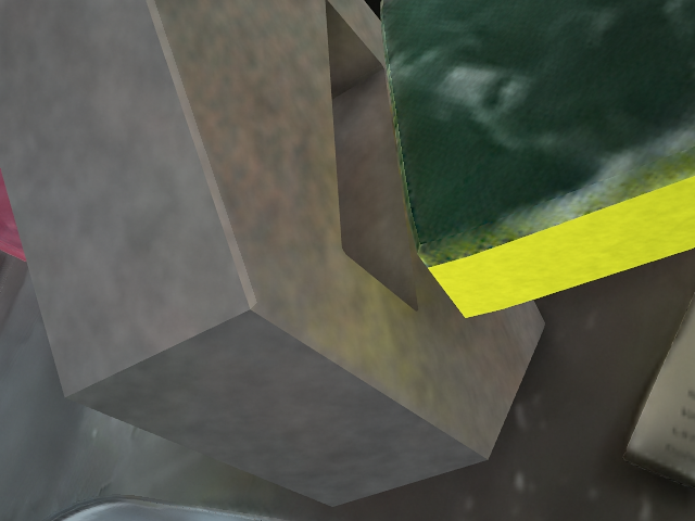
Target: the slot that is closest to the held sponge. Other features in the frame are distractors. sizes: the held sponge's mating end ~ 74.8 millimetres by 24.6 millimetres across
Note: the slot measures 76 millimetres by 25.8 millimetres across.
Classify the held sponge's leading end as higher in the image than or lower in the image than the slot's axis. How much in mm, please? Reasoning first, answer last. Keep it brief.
Leading end at (414, 145), slot at (367, 140)
Gap along the axis ≈ 9.8 mm
Pushed straight in, it lands at (375, 167)
Its miss has a component of 26.7 px down in the image
Scale that way ≈ 4.71 px/mm
Offset = 26.7 / 4.71 = 5.7 mm
Answer: 5.7 mm lower
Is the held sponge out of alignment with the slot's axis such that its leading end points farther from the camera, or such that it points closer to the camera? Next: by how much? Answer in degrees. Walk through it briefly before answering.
If it were straight, the held sponge would be seen about 73° from end-on
It's seen about 78° from end-on
Its tail end leans 78 - 73 = 5° farther from the camera, so its leading end points closer to the camera
Answer: 5° closer
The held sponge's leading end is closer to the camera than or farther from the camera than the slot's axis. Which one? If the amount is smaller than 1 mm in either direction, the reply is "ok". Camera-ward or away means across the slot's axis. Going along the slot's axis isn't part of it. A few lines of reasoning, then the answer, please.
Leading end at (414, 145), slot at (367, 140)
Gap along the axis ≈ 9.8 mm
Pushed straight in, it lands at (375, 167)
Its miss has a component of 5.6 px closer to the camera
Scale that way ≈ 1.63 px/mm
Offset = 5.6 / 1.63 = 3.4 mm
Answer: closer
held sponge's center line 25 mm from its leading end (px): (531, 96)
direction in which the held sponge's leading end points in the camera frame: [-0.88, 0.33, 0.34]
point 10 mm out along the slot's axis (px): (406, 118)
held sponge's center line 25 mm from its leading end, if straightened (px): (525, 86)
